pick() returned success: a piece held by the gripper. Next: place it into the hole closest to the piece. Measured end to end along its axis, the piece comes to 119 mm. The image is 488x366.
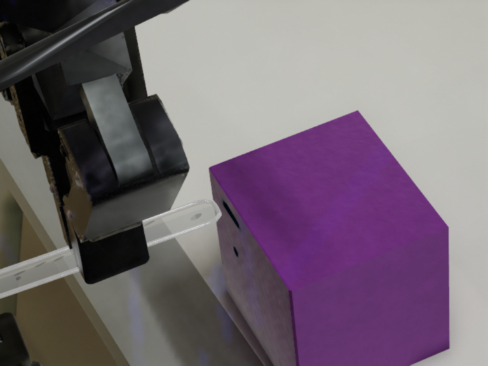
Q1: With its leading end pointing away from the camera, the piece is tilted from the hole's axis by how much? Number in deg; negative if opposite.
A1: 0
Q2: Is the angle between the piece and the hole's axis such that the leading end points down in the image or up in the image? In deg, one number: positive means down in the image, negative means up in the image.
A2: 1
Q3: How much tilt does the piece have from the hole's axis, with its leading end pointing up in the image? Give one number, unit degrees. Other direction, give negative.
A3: -1
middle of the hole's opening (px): [230, 213]
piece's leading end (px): [217, 206]
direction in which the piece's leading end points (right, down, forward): [0.91, -0.33, 0.25]
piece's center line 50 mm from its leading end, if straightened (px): [67, 265]
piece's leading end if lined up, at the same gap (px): [222, 216]
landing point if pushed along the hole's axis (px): [226, 203]
